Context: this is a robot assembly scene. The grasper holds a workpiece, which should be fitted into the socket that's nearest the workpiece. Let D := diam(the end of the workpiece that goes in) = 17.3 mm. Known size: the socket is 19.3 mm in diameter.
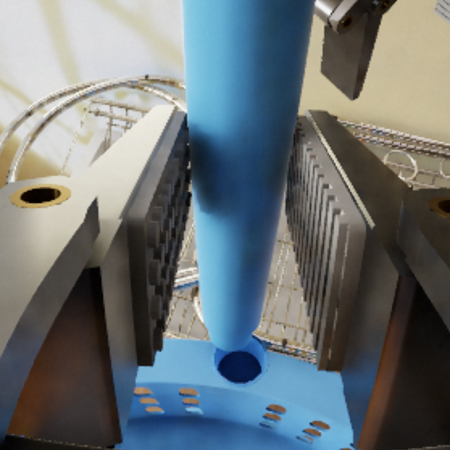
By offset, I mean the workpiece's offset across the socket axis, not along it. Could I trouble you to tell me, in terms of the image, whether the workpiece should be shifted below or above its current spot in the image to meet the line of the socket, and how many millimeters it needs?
Below, 10.5 mm
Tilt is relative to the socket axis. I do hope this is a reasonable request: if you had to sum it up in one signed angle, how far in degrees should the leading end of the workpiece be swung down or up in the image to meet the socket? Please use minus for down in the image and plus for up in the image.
+5°
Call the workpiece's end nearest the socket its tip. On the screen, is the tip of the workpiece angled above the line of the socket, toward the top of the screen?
No
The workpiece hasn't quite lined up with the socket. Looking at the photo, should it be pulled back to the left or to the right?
It should be pulled back to the right.
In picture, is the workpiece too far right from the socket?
No
